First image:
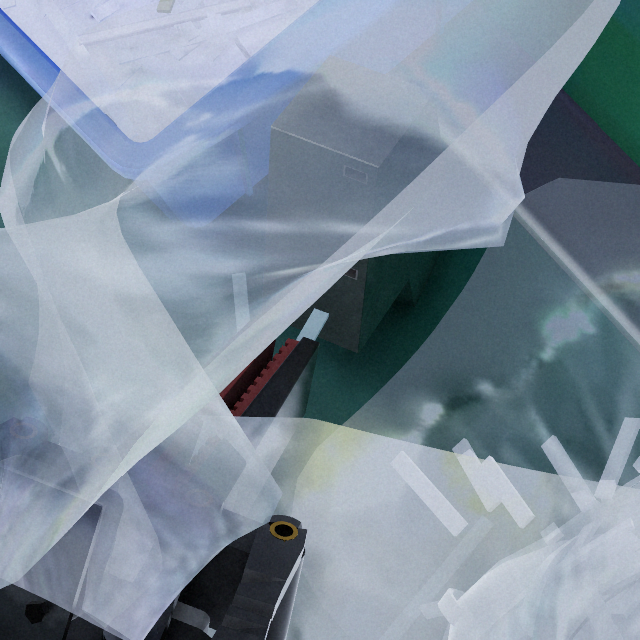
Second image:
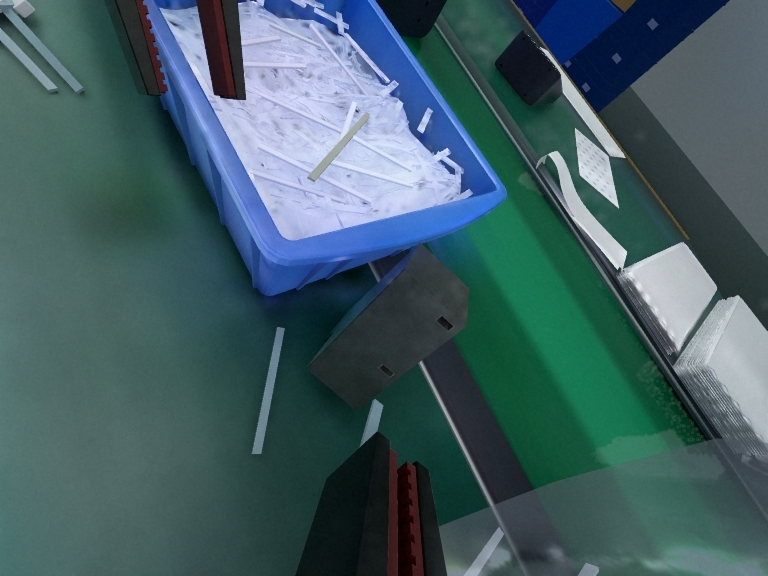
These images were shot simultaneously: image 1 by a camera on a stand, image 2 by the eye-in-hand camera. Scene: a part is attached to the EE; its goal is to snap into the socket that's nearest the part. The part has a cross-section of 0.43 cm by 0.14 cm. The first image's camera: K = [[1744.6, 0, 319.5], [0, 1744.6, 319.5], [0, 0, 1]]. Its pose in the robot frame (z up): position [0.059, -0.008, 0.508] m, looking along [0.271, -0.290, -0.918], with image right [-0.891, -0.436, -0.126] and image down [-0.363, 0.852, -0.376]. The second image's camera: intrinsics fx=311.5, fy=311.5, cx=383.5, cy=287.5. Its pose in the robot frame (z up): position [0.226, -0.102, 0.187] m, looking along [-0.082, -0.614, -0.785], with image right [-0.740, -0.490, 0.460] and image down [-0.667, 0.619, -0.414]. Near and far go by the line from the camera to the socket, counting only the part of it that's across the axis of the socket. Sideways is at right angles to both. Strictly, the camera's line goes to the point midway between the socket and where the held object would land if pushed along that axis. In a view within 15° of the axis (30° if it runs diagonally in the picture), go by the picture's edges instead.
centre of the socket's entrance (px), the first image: [346, 270]
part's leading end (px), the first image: [321, 312]
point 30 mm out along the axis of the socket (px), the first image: [296, 339]
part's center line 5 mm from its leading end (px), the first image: [314, 324]
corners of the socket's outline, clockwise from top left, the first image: [336, 263], [356, 270], [355, 278], [335, 271]
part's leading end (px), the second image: [378, 402]
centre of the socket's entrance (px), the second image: [386, 370]
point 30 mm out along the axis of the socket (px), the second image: [364, 424]
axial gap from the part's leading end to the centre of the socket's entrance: 18.4 mm
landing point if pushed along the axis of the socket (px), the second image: [389, 372]
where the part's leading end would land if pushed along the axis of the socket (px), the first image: [351, 271]
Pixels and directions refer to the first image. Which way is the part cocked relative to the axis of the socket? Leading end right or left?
left
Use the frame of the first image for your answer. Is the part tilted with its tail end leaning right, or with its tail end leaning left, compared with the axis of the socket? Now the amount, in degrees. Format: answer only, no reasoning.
4 degrees right
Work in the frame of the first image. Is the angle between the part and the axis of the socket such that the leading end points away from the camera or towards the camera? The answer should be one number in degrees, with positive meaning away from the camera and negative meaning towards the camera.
3
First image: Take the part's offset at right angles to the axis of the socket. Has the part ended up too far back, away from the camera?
No
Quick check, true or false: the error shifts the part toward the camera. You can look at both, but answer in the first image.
True
